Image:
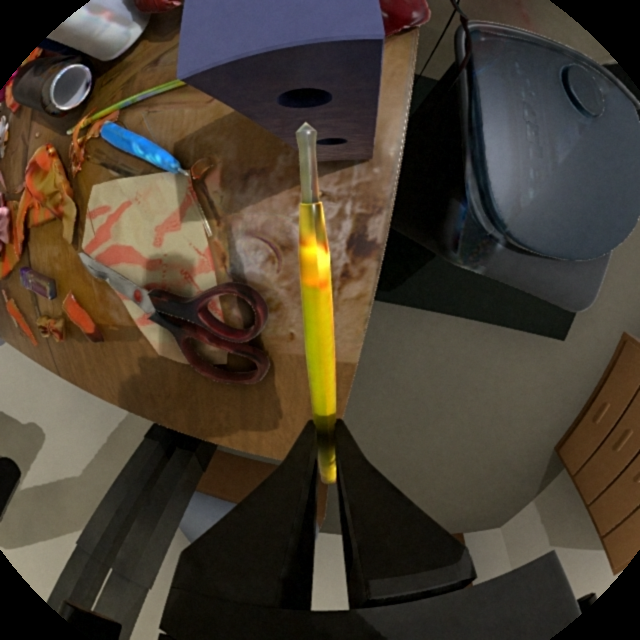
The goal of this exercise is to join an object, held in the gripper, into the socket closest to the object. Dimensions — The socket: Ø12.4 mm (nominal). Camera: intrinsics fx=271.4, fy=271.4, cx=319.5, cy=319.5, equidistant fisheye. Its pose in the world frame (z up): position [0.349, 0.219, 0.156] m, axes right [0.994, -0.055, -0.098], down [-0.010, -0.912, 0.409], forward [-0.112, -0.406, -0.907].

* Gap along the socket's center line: 7 mm
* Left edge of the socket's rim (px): (276, 101)
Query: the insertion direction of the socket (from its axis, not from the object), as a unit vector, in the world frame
[0.00, 1.00, 0.00]
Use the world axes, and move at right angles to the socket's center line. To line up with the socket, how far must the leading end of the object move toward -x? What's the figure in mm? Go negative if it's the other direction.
0
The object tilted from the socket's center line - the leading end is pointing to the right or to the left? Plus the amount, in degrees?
0°
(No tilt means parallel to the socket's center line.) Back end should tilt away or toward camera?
toward
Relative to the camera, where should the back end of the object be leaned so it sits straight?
Toward the camera
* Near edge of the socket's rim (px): (303, 88)
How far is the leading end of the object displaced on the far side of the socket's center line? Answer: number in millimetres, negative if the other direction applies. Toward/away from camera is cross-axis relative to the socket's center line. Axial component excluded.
-3
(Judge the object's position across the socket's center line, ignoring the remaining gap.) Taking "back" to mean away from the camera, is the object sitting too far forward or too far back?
too far forward
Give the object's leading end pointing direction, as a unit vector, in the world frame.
[0.02, 0.99, 0.16]
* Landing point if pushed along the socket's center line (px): (303, 94)
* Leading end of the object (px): (305, 122)
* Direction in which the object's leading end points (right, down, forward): [-0.05, -0.84, -0.55]
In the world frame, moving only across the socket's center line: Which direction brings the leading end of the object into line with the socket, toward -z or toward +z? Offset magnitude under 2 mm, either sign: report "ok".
-z
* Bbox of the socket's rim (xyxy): [276, 88, 332, 108]
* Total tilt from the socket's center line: 9°
